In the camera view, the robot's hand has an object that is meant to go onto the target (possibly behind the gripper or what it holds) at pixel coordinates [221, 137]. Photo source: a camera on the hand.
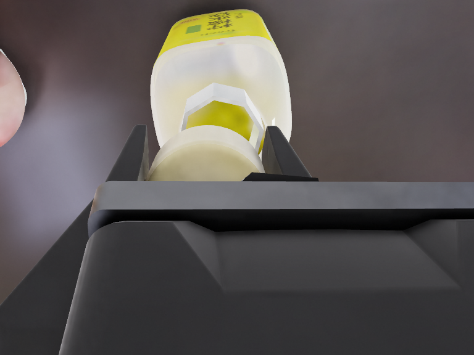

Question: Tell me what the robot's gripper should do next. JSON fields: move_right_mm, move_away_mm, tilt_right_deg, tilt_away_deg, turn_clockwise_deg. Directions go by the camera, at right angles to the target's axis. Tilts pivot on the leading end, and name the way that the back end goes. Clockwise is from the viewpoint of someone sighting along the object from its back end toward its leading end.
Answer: {"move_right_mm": 4.4, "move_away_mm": -5.1, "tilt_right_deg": 0, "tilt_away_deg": 7, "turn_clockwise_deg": 0}
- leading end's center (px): (207, 182)
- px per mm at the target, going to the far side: 2.9
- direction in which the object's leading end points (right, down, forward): [-0.04, -0.28, 0.96]
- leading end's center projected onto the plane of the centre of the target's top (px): (207, 152)
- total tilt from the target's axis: 7.2 deg
